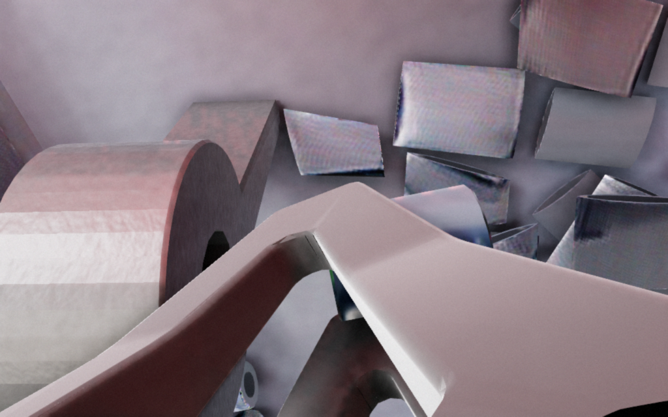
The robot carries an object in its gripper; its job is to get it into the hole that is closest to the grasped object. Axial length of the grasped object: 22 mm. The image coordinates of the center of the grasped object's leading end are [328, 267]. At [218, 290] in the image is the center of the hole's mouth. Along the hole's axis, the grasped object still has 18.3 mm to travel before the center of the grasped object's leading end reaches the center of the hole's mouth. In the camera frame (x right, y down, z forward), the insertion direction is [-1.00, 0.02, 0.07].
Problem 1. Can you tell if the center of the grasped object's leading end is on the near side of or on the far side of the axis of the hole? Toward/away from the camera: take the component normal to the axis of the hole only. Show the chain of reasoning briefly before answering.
Leading end at [328, 267], hole at [218, 290]
Gap along the axis ≈ 18.3 mm
Pushed straight in, it lands at [204, 269]
Its miss has a component of 14.2 px to the near side
Scale that way ≈ 1.84 px/mm
Offset = 14.2 / 1.84 = 7.7 mm
Answer: near side
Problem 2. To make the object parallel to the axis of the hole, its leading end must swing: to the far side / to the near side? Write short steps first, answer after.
If it were straight, the object would be seen about 85° from end-on
It's seen about 90° from end-on
Its rear end leans 90 - 85 = 5° to the far side, so its leading end points to the near side
Answer: far side
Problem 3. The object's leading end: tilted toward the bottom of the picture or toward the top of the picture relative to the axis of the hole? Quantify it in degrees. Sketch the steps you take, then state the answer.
Leading end at [328, 267]
20 mm back along its center line: [462, 239]
If it were straight, that would be at [468, 265]
The difference has a component of 25.8 px toward the top of the picture
At about 6.93 px/mm, that's 25.8 / 6.93 = 3.7 mm
Its rear end leans asin(3.7 / 20) = 11° that way, so its leading end points toward the bottom of the picture
Answer: down, 11°
